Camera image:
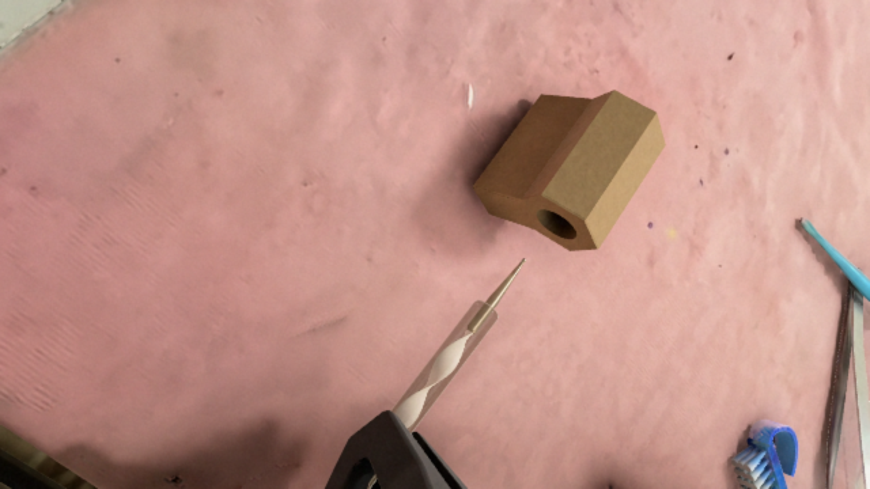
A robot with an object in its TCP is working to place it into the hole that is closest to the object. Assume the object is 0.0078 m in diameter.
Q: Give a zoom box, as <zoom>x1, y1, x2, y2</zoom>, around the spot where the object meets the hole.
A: <zoom>460, 140, 680, 360</zoom>
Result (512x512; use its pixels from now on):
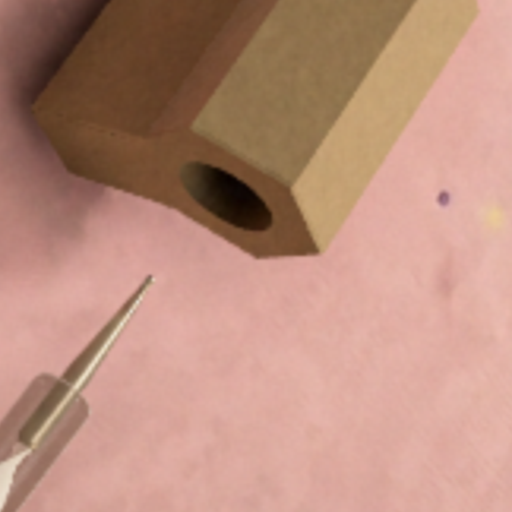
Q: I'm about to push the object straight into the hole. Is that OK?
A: No. Swing the object's rear end 2.9° right and 5.0° towards the camera, pivoting on its leading end. Shift the object 3.8 mm away from the camera. Then push it straight in.
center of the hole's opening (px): (225, 197)
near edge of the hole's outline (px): (238, 178)
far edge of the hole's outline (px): (213, 214)
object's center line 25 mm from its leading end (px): (23, 447)
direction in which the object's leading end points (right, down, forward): [0.61, -0.77, 0.19]
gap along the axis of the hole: 15.1 mm
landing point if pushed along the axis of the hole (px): (220, 178)
